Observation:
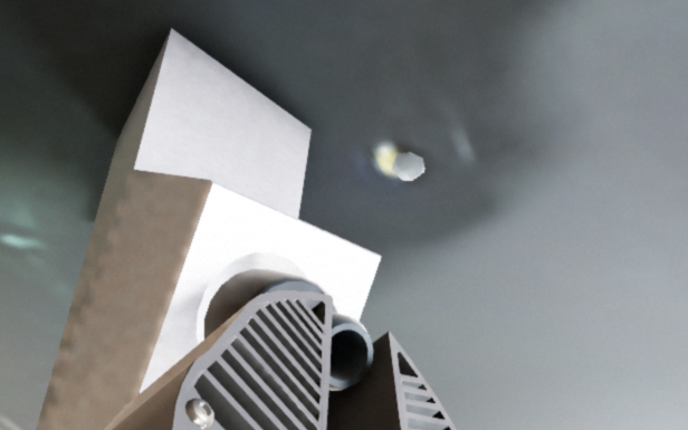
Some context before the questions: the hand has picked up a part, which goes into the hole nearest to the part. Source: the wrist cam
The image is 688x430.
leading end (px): (254, 325)
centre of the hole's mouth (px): (258, 322)
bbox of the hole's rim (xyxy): [196, 252, 316, 391]
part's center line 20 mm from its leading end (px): (310, 343)
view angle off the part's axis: 28.3°
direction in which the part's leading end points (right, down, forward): [-0.49, -0.16, 0.85]
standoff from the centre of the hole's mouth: 4 mm
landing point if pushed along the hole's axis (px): (241, 320)
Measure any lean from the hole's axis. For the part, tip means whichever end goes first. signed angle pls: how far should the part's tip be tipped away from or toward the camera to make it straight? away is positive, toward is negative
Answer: -4.9°
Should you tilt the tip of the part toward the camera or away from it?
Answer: toward
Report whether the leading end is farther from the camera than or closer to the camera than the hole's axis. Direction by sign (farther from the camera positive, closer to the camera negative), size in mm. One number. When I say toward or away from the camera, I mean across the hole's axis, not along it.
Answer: -4
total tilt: 4.9°
